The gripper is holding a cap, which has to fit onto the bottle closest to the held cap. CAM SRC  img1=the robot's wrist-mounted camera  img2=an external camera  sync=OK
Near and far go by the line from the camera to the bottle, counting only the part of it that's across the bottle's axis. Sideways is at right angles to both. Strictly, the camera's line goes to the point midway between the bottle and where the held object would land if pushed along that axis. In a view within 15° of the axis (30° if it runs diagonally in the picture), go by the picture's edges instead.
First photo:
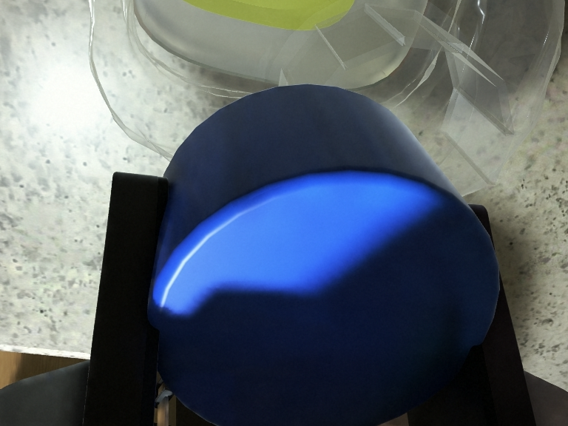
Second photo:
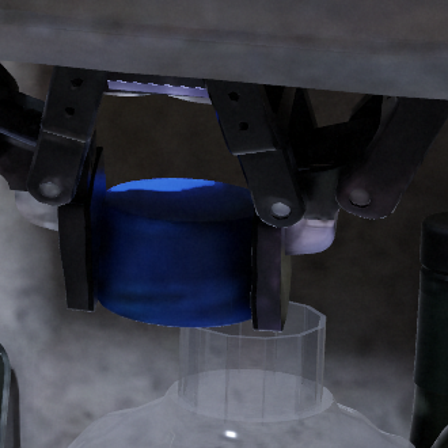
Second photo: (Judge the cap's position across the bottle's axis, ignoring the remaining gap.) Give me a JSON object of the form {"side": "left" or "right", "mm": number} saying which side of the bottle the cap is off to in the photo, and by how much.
{"side": "left", "mm": 17.8}
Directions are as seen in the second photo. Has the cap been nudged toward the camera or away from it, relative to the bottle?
Toward it
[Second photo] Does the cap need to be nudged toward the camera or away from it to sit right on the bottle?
Away from it
